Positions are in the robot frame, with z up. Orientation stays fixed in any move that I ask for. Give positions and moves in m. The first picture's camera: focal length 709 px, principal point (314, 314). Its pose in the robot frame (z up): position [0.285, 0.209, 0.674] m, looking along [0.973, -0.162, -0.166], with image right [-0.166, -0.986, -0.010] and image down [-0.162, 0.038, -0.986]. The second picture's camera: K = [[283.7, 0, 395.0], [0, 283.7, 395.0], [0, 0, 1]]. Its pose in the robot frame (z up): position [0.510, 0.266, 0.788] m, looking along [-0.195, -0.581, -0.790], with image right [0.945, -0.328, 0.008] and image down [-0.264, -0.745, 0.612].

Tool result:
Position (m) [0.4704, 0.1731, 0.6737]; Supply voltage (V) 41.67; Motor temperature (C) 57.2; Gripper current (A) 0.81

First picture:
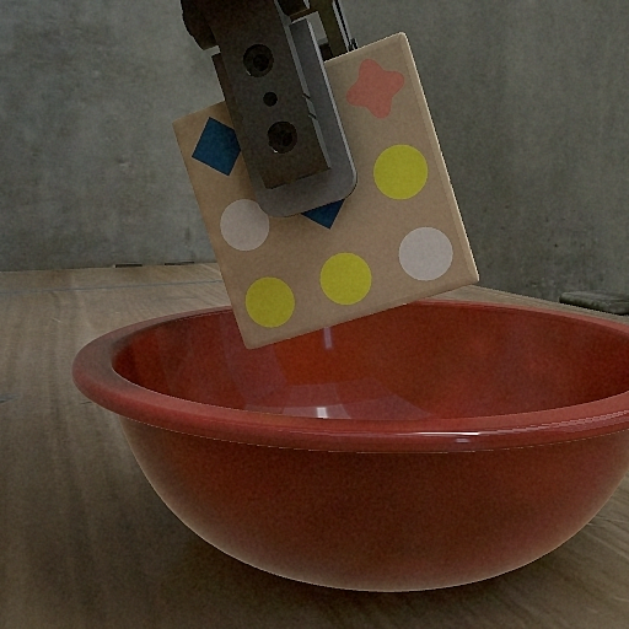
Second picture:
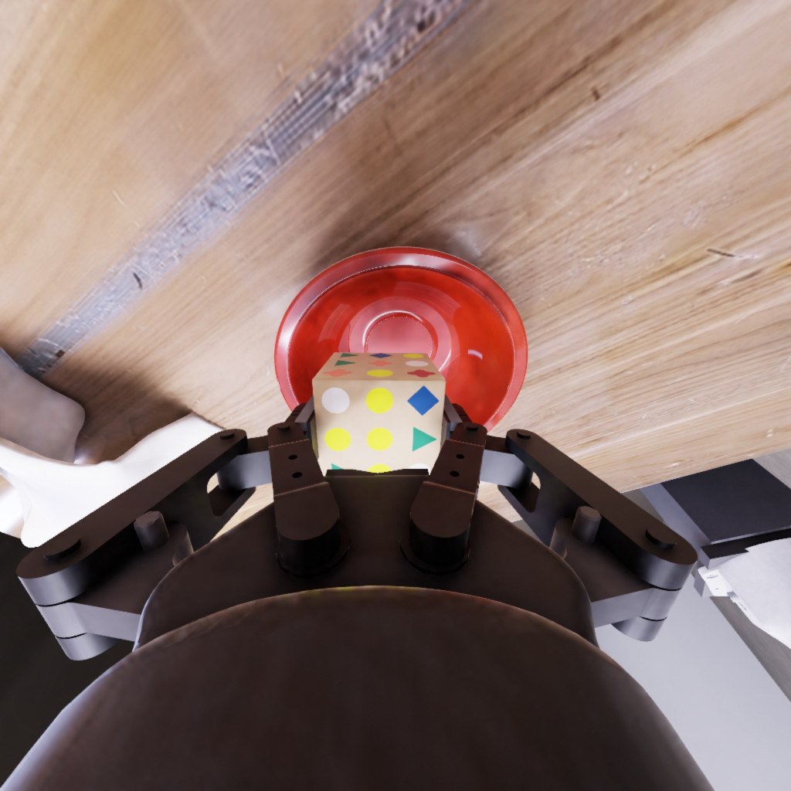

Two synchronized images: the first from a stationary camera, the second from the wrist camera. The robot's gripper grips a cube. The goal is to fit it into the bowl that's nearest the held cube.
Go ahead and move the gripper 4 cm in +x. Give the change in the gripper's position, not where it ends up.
[0.0400, 0.0000, 0.0000]
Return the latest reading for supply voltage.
41.67 V
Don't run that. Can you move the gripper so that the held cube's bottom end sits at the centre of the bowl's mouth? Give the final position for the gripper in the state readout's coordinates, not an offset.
[0.4829, 0.1691, 0.6617]
